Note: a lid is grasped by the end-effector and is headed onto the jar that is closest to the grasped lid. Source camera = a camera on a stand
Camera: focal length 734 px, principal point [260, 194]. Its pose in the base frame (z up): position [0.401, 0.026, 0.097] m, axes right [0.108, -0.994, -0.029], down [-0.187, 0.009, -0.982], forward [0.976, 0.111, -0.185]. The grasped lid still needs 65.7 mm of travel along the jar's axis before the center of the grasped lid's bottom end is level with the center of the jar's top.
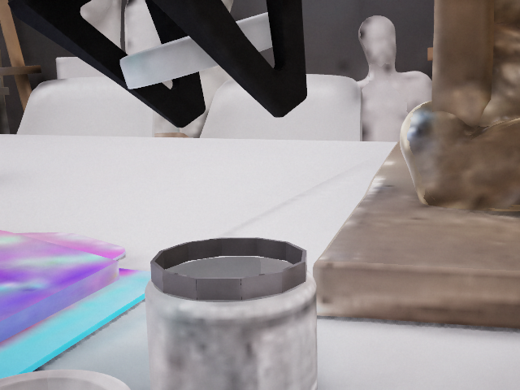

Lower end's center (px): [208, 63]
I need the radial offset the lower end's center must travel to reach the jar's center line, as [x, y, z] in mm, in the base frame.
[-23.2, -8.8, 0.0]
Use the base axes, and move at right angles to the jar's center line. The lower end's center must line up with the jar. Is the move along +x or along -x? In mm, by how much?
-x, 23.2 mm
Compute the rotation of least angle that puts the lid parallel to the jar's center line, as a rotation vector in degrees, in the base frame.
[15, 5, 0]
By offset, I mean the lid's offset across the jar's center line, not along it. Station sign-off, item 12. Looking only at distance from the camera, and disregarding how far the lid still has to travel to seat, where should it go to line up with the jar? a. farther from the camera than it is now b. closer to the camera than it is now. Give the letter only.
b
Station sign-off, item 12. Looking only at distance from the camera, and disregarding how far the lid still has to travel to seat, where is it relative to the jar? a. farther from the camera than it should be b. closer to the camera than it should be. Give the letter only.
a
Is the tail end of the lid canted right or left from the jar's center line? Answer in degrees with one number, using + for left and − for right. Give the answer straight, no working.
15
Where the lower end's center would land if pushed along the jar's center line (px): [215, 239]
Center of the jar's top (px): [229, 255]
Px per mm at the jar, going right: 2.9
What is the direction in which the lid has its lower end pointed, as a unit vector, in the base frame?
[0.09, -0.25, -0.96]
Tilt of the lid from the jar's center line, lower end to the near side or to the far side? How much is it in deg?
Far side, 3°
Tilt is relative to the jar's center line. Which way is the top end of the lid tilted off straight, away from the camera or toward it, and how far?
Toward the camera, 3 degrees
